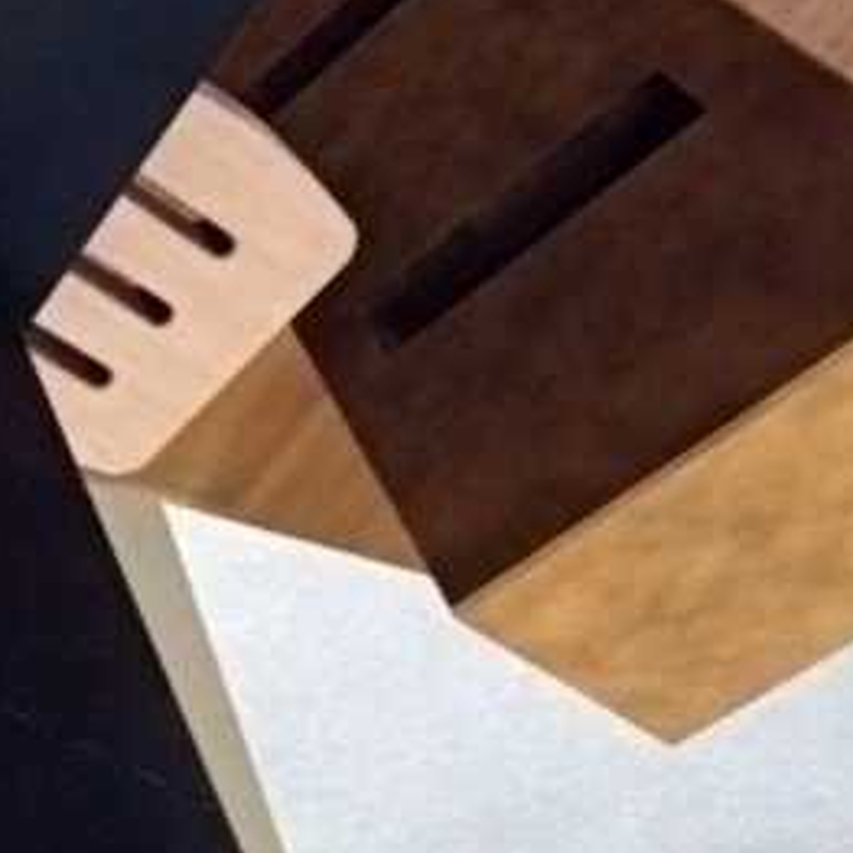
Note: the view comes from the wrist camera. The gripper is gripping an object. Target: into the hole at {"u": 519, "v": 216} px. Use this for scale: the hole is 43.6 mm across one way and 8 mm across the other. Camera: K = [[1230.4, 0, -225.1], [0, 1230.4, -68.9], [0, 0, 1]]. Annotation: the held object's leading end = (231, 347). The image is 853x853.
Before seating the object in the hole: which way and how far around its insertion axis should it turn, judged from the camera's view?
clockwise 7°
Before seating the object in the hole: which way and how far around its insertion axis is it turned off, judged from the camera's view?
counterclockwise 7°
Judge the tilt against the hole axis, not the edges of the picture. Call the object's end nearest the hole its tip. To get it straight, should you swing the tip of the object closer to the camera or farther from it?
farther
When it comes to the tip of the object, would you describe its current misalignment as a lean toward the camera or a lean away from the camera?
Toward
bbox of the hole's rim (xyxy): [356, 68, 708, 356]
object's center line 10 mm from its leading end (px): (166, 304)
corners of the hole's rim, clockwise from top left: (356, 307), (657, 68), (708, 110), (388, 356)
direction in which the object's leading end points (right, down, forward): [0.79, 0.55, 0.27]
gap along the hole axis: 24.3 mm
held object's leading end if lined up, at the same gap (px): (383, 112)
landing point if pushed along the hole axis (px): (375, 439)
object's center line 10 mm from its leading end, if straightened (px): (167, 306)
